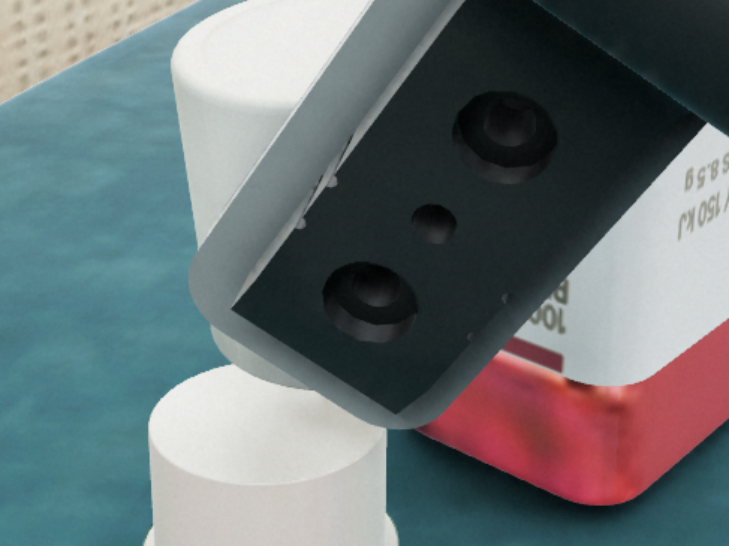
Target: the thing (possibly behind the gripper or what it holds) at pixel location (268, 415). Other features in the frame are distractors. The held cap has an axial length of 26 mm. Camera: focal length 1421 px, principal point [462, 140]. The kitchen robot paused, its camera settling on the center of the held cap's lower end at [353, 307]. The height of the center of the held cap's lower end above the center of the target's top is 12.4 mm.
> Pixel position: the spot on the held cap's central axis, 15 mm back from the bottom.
[338, 157]

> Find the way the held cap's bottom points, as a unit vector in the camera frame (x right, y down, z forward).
[0.05, 0.89, 0.45]

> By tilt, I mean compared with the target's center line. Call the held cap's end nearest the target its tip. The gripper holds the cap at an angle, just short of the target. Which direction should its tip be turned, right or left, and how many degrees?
Left, 5 degrees

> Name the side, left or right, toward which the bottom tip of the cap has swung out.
right

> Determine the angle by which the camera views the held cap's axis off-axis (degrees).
57

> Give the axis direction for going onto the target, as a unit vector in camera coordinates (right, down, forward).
[-0.02, 0.94, 0.35]

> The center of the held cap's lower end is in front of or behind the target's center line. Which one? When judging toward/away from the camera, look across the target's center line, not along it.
In front

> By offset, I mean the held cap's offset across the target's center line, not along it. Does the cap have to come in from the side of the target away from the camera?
No

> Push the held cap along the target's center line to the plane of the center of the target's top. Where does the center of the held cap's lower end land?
[353, 427]

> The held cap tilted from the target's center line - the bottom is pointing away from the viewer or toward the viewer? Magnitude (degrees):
6° away

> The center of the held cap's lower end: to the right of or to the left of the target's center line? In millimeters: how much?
8 mm right

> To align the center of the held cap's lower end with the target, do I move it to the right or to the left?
Left
